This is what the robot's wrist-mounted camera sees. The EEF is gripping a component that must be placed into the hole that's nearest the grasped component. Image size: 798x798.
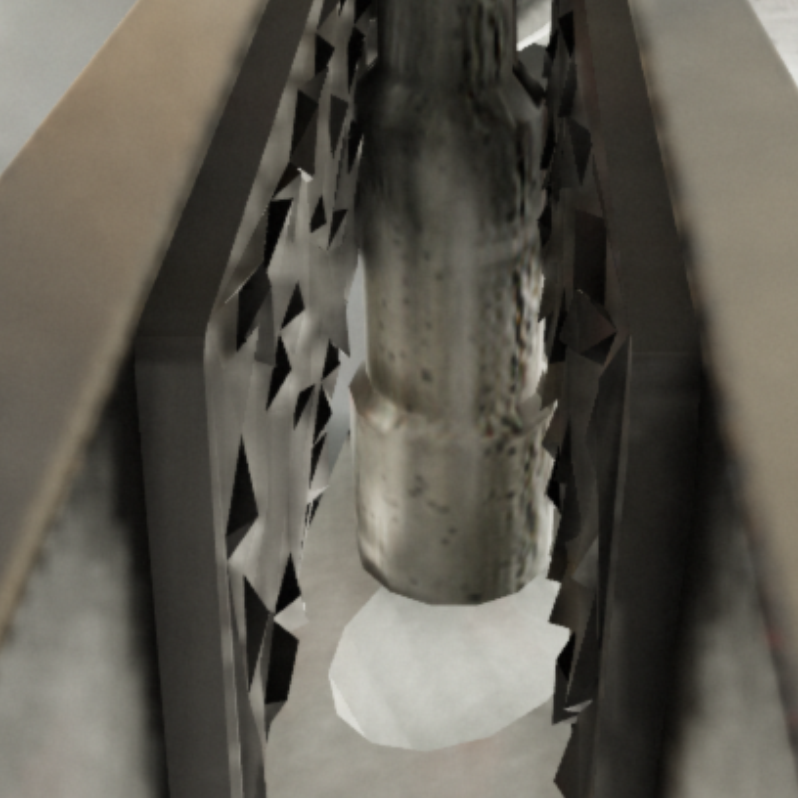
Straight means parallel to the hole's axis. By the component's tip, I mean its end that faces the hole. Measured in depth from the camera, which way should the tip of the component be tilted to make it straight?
Toward the camera

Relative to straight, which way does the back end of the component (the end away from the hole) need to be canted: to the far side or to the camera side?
Far side

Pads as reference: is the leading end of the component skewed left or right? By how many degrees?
right, 1°

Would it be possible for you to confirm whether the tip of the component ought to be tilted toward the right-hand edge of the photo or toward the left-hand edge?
It ought to be tilted toward the right-hand edge.

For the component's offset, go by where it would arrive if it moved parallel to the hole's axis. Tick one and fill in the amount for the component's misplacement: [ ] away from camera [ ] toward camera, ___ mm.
Away from camera, 3.5 mm

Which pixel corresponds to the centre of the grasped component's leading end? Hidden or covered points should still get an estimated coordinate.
[453, 541]

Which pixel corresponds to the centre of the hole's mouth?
[458, 640]

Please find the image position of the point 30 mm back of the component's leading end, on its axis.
[450, 164]

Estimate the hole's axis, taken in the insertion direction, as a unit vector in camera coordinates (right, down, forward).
[0.33, 0.79, 0.51]

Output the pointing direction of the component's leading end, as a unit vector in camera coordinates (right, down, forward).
[0.00, 0.84, 0.55]

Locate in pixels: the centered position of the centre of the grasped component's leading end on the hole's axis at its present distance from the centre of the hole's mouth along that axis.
[432, 589]

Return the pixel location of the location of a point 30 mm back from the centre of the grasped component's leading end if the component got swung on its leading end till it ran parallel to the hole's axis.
[283, 187]

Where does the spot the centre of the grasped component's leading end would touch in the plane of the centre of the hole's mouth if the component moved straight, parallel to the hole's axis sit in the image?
[477, 591]
